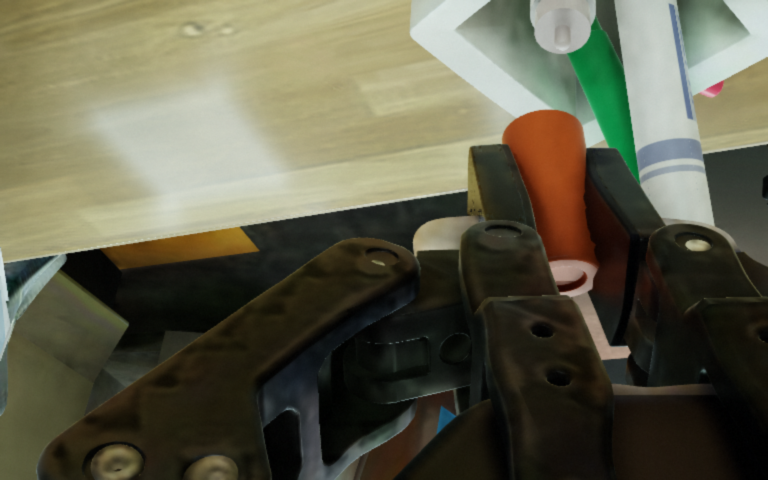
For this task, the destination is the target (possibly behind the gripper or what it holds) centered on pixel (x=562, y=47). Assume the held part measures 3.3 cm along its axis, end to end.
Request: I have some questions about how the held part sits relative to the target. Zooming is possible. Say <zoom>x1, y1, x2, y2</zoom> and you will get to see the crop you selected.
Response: <zoom>400, 20, 690, 310</zoom>
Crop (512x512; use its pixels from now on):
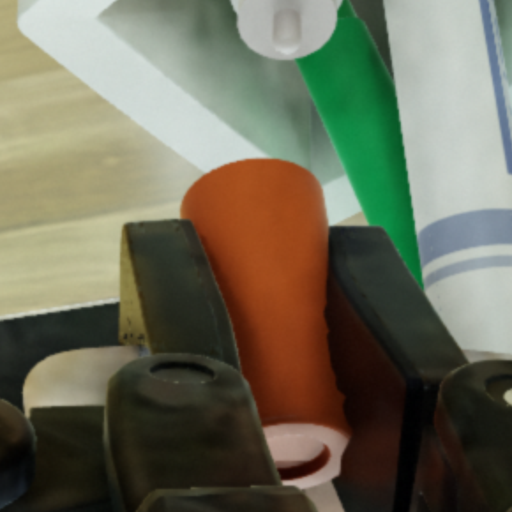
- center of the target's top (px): (287, 48)
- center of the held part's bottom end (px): (251, 204)
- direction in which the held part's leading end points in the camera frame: [0.00, -0.84, 0.55]
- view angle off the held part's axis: 51°
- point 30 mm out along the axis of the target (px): (297, 244)
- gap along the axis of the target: 25.6 mm
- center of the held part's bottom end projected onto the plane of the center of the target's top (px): (246, 39)
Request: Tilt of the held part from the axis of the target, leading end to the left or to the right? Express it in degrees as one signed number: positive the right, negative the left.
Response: -5
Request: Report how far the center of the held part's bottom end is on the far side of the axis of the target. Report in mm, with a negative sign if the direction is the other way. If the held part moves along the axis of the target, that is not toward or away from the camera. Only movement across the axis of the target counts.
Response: -2.0
